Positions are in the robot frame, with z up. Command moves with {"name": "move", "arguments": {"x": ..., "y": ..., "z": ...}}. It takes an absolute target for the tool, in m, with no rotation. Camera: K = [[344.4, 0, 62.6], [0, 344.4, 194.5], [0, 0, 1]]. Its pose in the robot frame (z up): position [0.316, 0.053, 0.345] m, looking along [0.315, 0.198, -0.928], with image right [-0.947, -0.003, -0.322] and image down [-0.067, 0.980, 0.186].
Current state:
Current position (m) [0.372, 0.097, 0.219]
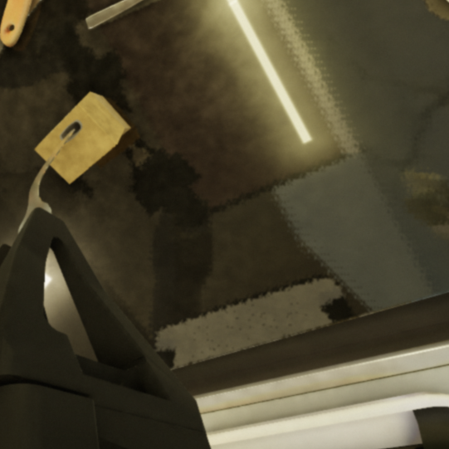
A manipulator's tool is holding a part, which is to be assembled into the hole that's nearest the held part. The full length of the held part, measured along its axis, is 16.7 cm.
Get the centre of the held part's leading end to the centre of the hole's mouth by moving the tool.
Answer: {"name": "move", "arguments": {"x": 0.372, "y": 0.096, "z": 0.218}}
